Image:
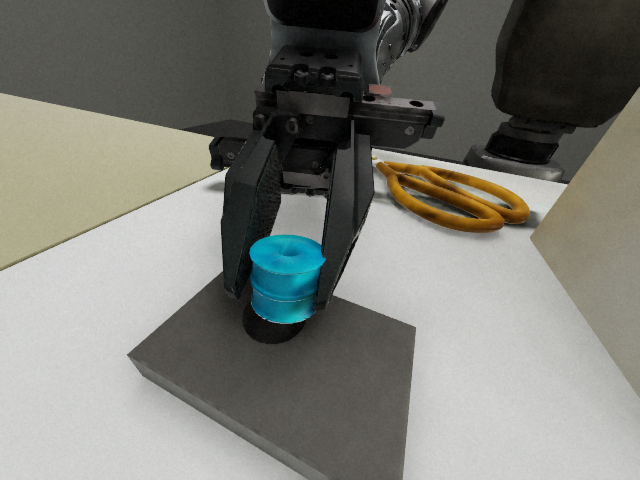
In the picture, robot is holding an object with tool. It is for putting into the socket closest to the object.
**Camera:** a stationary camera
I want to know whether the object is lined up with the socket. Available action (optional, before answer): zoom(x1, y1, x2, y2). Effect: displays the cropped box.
zoom(190, 220, 350, 380)
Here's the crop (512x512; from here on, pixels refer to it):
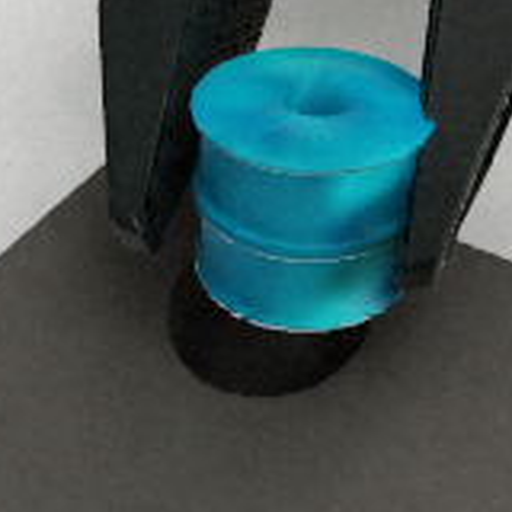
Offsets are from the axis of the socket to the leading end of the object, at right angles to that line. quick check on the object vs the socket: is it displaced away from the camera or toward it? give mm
toward the camera, 2.4 mm
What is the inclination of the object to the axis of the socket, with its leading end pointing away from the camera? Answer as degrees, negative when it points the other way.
-9
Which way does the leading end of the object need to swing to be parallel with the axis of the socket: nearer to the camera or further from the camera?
Further
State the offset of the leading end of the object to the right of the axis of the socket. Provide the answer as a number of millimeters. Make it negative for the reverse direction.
3.5
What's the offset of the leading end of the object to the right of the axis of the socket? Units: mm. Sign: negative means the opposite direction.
3.5
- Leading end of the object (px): (307, 248)
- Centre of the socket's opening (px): (272, 301)
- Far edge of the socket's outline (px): (273, 223)
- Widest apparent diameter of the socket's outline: 210 px
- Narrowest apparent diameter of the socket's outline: 172 px
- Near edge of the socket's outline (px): (271, 397)
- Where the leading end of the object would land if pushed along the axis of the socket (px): (306, 318)
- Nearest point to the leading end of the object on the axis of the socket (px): (270, 230)
